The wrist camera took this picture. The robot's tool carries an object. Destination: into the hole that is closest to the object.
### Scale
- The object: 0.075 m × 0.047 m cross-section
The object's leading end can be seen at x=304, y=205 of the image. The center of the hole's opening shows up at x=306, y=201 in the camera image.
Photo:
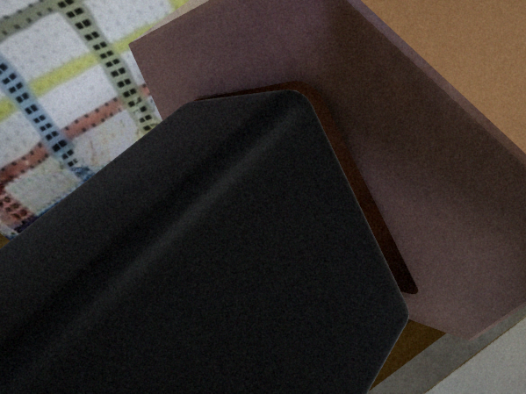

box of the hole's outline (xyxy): [186, 77, 422, 298]
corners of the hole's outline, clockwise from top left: x=186, y=101, x=312, y=77, x=422, y=298, x=303, y=261
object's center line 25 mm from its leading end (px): x=246, y=274
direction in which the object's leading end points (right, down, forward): [0.62, -0.66, 0.43]
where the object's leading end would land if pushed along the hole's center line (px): x=310, y=197
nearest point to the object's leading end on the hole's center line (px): x=300, y=209
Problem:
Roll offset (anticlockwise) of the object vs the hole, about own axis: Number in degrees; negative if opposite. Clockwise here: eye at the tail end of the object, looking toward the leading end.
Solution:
0
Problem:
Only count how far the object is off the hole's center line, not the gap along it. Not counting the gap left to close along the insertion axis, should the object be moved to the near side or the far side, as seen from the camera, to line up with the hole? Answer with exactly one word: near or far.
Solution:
far
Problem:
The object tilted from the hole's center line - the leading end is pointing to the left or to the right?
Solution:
right
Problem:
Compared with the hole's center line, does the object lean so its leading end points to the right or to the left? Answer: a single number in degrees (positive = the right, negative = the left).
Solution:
4
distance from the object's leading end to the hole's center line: 3.5 mm
